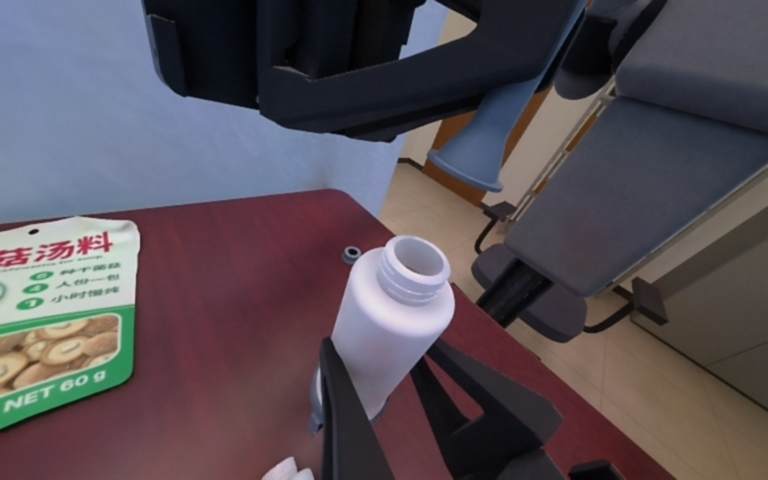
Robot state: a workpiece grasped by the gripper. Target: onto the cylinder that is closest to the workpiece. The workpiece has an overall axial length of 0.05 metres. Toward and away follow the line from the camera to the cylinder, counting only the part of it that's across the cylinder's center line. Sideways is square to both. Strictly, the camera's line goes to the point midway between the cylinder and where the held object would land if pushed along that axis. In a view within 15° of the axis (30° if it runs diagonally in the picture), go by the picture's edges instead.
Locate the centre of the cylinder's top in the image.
(419, 255)
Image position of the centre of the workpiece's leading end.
(463, 171)
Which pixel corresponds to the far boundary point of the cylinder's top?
(427, 239)
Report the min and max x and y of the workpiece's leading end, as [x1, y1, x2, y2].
[426, 152, 501, 192]
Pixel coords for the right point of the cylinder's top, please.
(451, 272)
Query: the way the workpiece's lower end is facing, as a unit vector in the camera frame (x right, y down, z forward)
[-0.35, 0.76, 0.55]
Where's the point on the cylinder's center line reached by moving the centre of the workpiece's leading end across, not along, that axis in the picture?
(463, 171)
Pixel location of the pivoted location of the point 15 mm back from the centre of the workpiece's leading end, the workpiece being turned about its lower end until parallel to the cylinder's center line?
(494, 112)
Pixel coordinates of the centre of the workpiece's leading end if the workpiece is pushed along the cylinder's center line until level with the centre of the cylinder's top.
(419, 254)
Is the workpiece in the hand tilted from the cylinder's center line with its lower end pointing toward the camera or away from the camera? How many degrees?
3° toward
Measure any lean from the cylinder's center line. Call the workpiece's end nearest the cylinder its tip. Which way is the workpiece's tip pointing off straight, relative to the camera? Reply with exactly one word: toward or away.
toward
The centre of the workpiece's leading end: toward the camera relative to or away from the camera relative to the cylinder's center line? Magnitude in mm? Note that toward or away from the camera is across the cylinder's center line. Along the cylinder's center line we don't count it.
0.6 mm away
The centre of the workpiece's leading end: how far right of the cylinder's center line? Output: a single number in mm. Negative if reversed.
+0.1
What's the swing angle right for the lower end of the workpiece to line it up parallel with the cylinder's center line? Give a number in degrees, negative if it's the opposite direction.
+3
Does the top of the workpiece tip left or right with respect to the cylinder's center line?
right
